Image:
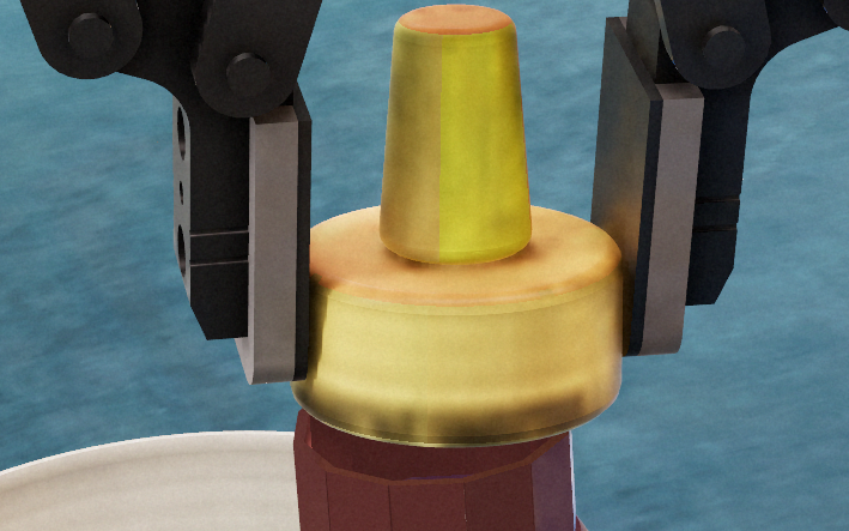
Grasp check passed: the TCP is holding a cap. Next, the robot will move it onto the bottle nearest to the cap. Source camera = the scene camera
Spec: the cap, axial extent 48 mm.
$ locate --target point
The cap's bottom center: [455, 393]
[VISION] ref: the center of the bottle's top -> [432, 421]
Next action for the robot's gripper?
Tilt the cap's top 4° to the left and 5° nearer to the camera, pivoting on its bottom. Move the cap 3.2 mm to the left and 2.9 mm further from the camera. Then push it straight on.
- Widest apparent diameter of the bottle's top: 277 px
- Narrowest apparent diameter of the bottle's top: 121 px
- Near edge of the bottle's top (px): [436, 485]
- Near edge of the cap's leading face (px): [461, 452]
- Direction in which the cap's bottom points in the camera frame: [0.00, 0.95, 0.31]
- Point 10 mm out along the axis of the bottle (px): [427, 349]
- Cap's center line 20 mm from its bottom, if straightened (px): [445, 244]
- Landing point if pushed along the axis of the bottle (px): [458, 430]
